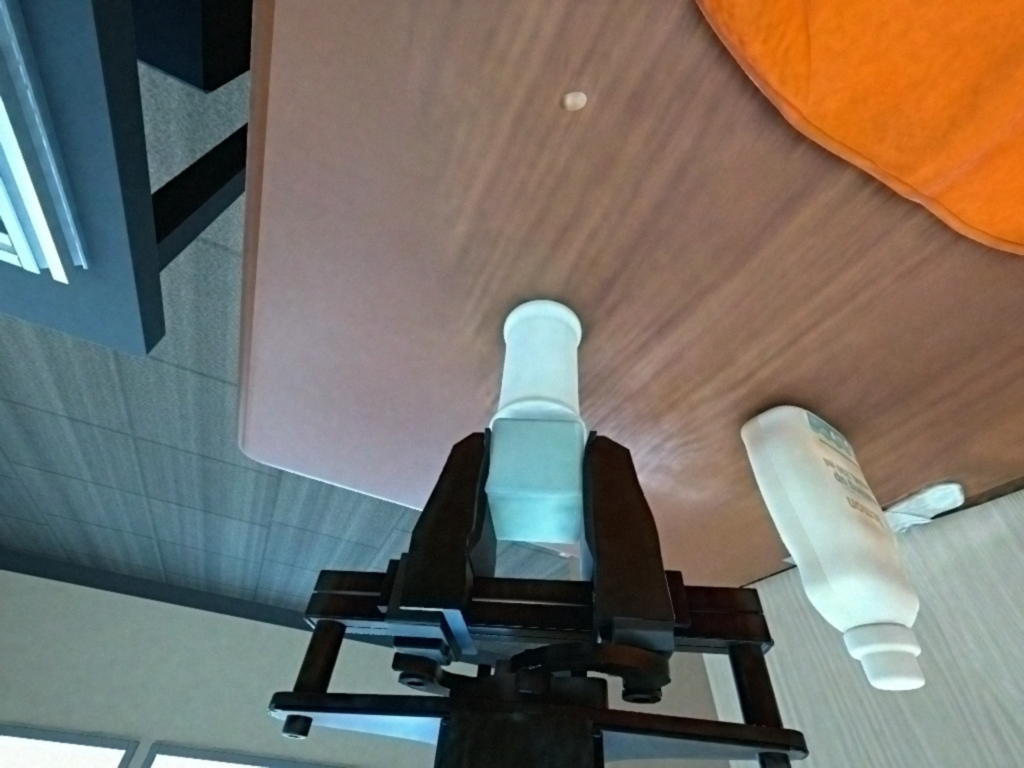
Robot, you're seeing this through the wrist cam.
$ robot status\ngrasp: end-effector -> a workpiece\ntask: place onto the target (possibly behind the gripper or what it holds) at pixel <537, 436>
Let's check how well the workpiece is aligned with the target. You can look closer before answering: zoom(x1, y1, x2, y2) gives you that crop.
zoom(440, 370, 640, 570)
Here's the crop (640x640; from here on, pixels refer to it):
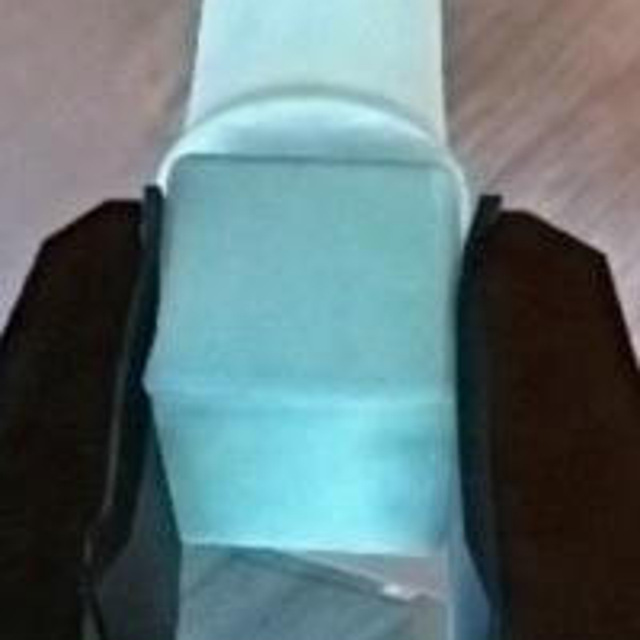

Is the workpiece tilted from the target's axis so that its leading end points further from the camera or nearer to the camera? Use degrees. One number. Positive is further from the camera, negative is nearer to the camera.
+0.9

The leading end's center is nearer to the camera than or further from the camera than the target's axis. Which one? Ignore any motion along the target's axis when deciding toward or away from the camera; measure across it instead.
nearer

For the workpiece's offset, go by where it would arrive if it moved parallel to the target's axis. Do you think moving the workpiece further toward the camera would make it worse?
Yes

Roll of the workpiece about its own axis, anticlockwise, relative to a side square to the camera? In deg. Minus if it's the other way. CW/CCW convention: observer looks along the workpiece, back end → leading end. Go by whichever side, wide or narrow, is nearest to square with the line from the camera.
+1.0

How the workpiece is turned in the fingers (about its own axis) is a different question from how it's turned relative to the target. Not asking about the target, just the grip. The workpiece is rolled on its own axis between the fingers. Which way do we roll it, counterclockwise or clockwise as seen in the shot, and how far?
Counterclockwise, 2.8°

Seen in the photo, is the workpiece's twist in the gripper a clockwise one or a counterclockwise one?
It's a clockwise twist.
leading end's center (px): [312, 235]
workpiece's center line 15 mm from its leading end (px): [305, 378]
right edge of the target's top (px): [470, 221]
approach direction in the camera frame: [0.08, -0.73, 0.68]
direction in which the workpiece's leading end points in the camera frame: [0.07, -0.72, 0.69]
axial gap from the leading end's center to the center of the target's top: 4 mm
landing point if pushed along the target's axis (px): [313, 200]
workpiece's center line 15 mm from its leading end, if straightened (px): [305, 380]
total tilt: 0.9 degrees
